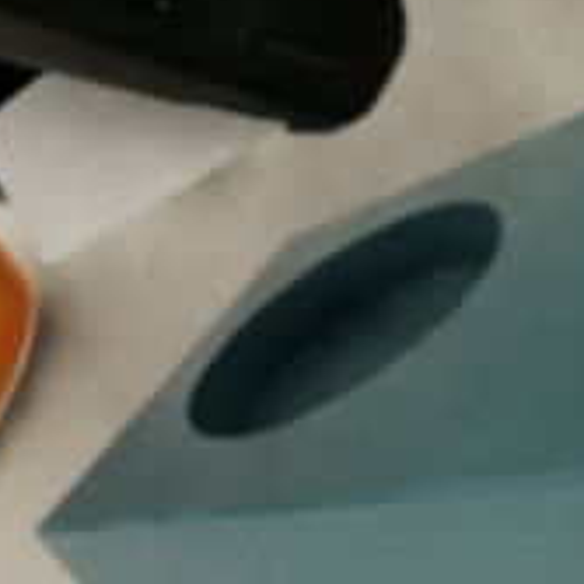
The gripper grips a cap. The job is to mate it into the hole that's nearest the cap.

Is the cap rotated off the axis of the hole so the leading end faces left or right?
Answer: Left

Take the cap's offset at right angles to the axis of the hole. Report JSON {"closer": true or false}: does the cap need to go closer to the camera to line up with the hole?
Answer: {"closer": false}

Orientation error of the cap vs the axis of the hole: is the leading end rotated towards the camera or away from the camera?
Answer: Towards

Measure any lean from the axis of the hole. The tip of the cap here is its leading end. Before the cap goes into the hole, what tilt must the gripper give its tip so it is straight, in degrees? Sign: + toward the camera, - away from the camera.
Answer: -4.2°
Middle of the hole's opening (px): (334, 312)
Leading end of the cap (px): (192, 174)
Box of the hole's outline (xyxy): [187, 202, 501, 437]
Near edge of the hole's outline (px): (381, 370)
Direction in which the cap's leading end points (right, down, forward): [0.51, 0.85, 0.14]

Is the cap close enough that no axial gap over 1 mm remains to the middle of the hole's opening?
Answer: No
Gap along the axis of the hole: 1.90 cm
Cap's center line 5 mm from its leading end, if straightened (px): (158, 128)
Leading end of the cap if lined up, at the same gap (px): (218, 151)
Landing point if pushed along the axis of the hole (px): (312, 338)
